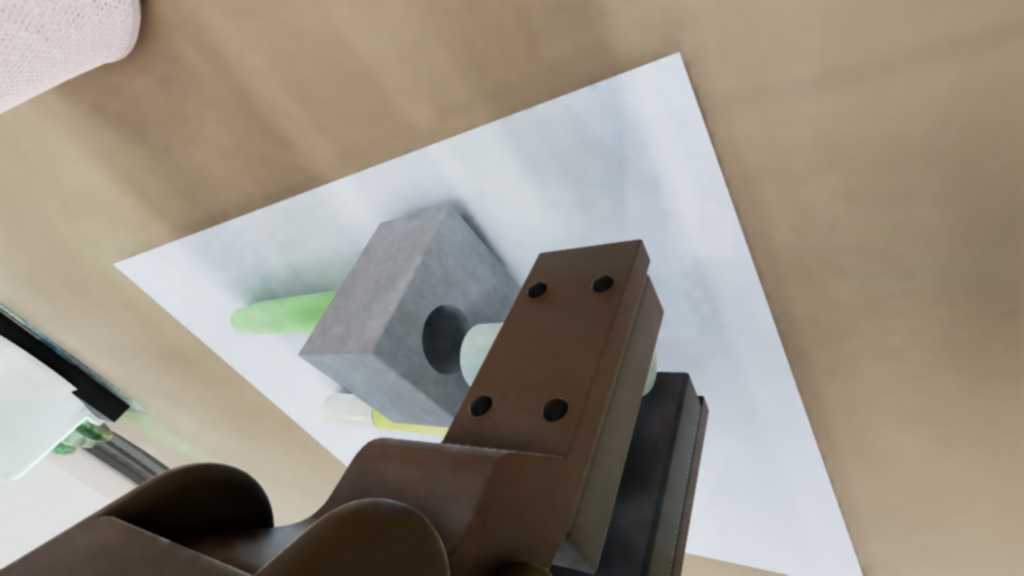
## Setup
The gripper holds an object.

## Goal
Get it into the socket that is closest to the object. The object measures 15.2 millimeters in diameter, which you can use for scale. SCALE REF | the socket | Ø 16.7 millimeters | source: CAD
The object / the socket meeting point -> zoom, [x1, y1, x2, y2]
[350, 260, 540, 450]
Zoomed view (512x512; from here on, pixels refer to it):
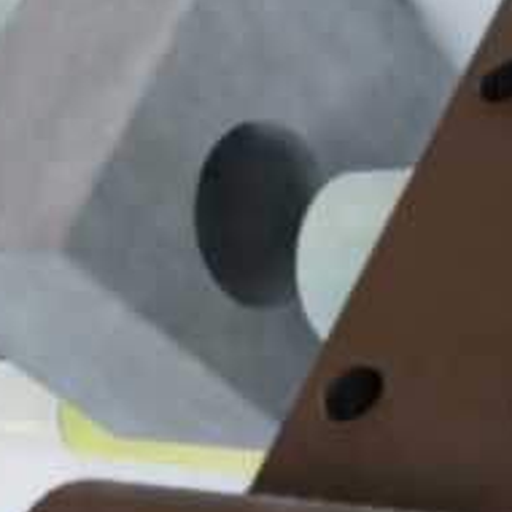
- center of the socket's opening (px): (265, 214)
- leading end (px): (353, 263)
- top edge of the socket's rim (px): (263, 119)
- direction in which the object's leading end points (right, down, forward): [-0.82, 0.08, 0.57]
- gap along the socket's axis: 10.2 mm
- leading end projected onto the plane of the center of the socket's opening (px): (266, 264)
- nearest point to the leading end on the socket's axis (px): (351, 209)
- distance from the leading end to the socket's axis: 4.5 mm
